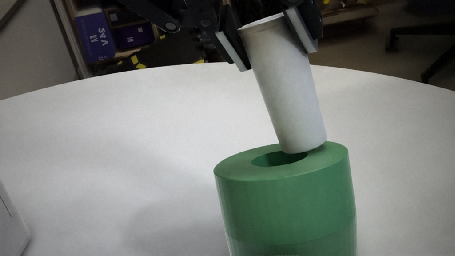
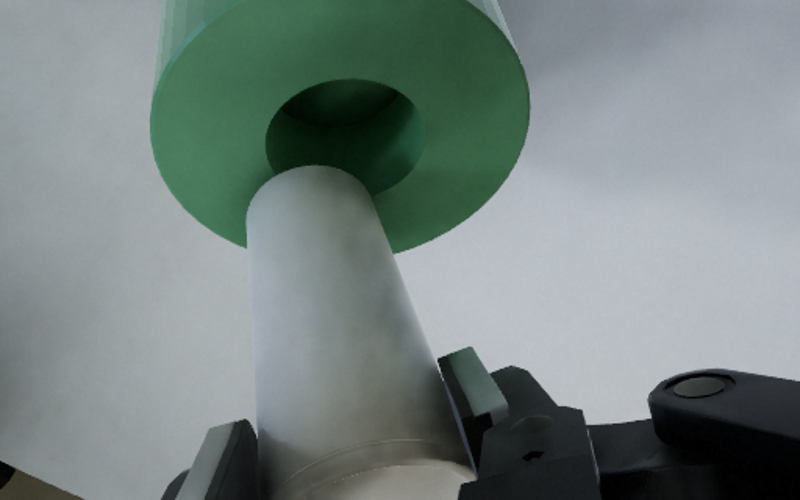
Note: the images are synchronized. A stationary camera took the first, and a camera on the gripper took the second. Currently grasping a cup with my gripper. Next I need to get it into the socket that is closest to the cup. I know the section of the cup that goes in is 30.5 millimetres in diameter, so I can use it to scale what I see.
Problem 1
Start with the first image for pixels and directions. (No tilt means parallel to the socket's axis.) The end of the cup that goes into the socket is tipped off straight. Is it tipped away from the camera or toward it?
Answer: away
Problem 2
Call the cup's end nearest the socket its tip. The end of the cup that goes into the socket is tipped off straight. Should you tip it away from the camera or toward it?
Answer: toward
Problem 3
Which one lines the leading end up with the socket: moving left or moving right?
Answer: left
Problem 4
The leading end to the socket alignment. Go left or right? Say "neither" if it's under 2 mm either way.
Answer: left
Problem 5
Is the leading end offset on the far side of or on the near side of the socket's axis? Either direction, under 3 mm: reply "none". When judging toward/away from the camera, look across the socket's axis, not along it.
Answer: far side
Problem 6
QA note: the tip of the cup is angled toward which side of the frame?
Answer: Right
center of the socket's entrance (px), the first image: (279, 157)
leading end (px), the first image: (304, 144)
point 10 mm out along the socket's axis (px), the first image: (276, 141)
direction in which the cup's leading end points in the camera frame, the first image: [0.32, 0.92, 0.25]
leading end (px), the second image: (310, 216)
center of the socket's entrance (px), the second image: (346, 144)
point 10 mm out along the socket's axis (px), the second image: (351, 177)
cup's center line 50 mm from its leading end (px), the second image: (348, 388)
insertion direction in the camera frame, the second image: [-0.14, -0.75, 0.64]
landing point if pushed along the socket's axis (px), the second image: (309, 206)
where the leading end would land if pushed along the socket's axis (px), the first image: (305, 149)
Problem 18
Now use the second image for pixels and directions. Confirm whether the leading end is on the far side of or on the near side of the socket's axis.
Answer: far side
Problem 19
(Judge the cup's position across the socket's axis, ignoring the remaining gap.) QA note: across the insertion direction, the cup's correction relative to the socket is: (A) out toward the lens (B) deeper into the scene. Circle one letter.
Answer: A
